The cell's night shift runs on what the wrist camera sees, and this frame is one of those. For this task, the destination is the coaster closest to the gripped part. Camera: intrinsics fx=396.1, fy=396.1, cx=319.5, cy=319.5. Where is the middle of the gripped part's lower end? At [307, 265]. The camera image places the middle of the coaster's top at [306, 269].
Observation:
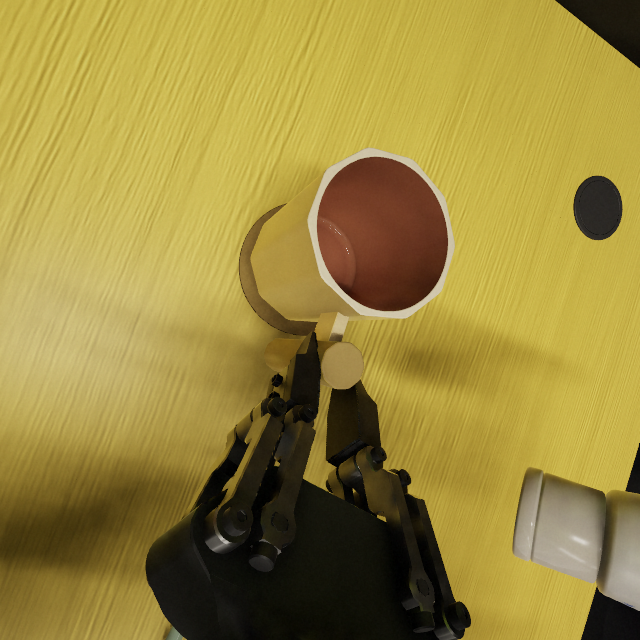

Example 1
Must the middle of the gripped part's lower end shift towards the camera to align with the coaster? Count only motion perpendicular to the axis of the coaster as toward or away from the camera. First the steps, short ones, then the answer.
Leading end at [307, 265], coaster at [306, 269]
Gap along the axis ≈ 15.3 mm
Pushed straight on, it lands at [301, 267]
Its miss has a component of 4.2 px towards the camera
Scale that way ≈ 1.28 px/mm
Offset = 4.2 / 1.28 = 3.3 mm
So: no
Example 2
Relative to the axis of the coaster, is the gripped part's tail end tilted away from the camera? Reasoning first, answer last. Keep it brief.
If it were straight, the gripped part would be seen about 16° from end-on
It's seen about 24° from end-on
Its tail end leans 24 - 16 = 8° away from the camera, so its leading end points towards the camera
So: yes
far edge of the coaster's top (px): [365, 249]
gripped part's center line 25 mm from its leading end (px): [321, 260]
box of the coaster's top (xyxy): [239, 202, 368, 336]
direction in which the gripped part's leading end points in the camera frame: [-0.40, 0.02, 0.91]
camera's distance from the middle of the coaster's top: 30.2 cm
